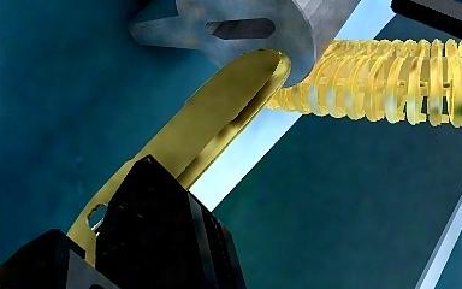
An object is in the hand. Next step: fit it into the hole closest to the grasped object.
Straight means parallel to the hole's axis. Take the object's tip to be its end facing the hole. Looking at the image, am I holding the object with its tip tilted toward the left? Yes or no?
No
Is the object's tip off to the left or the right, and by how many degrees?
The right, 4°
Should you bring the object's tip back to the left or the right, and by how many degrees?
The left, 4°
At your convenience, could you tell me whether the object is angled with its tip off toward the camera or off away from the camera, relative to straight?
Toward
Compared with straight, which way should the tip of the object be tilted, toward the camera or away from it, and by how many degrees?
Away from the camera, 11°
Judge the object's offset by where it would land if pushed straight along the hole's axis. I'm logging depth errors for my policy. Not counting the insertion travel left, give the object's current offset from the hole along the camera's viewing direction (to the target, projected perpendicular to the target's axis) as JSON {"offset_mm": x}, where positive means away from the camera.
{"offset_mm": -6.1}
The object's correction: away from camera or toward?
Away from the camera.
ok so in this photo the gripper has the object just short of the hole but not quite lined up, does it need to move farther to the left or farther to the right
farther to the left
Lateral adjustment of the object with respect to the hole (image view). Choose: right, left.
Left
